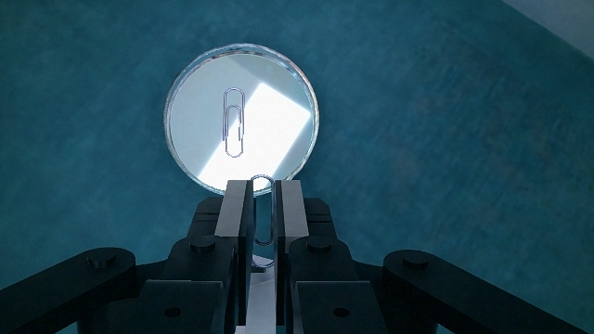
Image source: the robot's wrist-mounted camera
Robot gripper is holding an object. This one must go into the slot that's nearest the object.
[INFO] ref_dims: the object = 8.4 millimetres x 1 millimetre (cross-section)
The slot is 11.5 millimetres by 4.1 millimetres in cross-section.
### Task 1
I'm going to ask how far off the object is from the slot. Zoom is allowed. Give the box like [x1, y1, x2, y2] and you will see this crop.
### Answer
[220, 190, 360, 330]
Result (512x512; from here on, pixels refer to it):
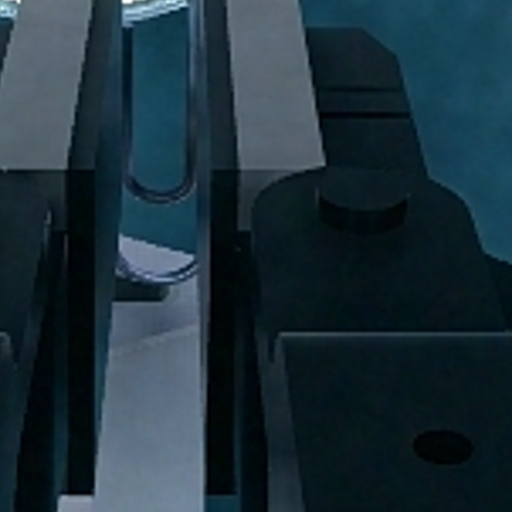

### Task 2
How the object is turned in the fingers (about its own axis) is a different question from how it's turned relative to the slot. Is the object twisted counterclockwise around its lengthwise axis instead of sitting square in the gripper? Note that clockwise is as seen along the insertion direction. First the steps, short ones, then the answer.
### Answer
Across its leading end, its midline runs from (115, 282) to (199, 287)
Square in the fingers, that would run from (115, 284) to (199, 284)
So it's rolled about 6° clockwise
=> no

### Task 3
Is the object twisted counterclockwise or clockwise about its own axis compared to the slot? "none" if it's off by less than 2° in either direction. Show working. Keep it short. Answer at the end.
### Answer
Across its leading end, its midline runs from (115, 282) to (199, 287)
Matched to the slot, that would run from (115, 284) to (199, 284)
So it's rolled about 7° clockwise
=> clockwise

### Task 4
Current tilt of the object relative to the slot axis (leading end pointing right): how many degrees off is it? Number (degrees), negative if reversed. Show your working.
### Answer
Leading end at (157, 284)
20 mm back along its center line: (158, 48)
If it were straight, that would be at (159, 48)
The difference has a component of 1.0 px left
At about 13.37 px/mm, that's 1.0 / 13.37 = 0.1 mm
Its tail end leans asin(0.1 / 20) = 0° that way
=> 0

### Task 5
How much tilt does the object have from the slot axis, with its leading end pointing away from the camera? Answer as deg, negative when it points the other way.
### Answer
0

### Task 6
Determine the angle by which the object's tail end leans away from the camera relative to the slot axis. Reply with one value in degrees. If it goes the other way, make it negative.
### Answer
0

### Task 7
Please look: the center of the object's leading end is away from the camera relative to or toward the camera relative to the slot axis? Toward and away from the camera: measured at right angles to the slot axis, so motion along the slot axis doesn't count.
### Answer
toward

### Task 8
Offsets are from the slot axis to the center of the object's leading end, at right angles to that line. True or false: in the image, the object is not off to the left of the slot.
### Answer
True
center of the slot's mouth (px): (95, 288)
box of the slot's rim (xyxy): [21, 276, 168, 301]
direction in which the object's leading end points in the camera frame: [-0.02, 0.94, 0.34]
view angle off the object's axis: 60°
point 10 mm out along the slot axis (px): (95, 174)
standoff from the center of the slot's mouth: 1.3 mm
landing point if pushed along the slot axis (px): (157, 299)
